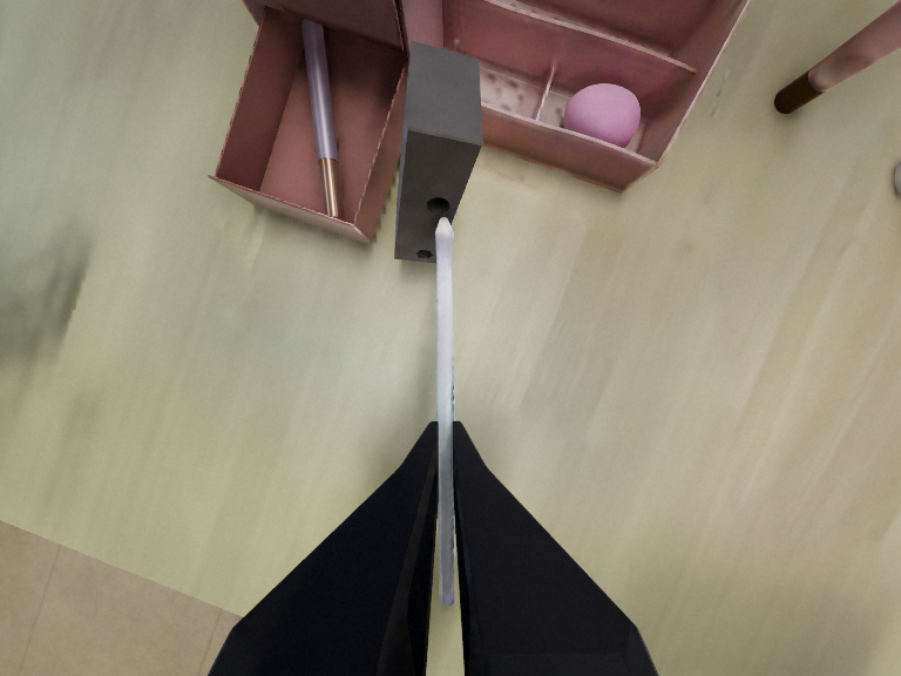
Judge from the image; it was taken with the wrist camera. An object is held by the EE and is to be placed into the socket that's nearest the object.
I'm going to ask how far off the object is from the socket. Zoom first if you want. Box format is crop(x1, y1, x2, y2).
crop(380, 200, 500, 320)
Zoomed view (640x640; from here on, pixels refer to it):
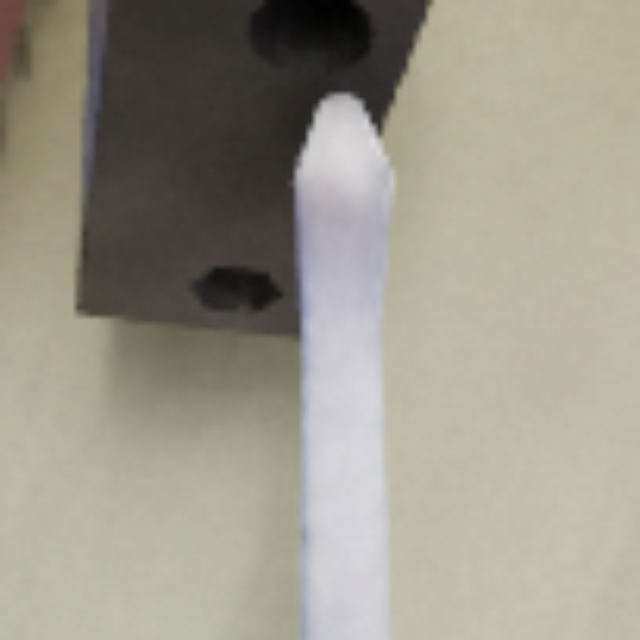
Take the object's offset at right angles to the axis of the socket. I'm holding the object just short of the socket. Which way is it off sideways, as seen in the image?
Right.
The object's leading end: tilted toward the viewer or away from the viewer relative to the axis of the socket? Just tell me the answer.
Away
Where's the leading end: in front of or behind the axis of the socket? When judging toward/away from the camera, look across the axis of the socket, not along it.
Behind
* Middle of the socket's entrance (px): (311, 34)
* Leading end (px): (341, 108)
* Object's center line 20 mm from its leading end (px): (342, 298)
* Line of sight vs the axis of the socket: 51°
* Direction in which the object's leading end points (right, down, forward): [-0.01, -0.95, 0.32]
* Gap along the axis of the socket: 2.4 mm
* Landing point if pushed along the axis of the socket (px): (341, 85)
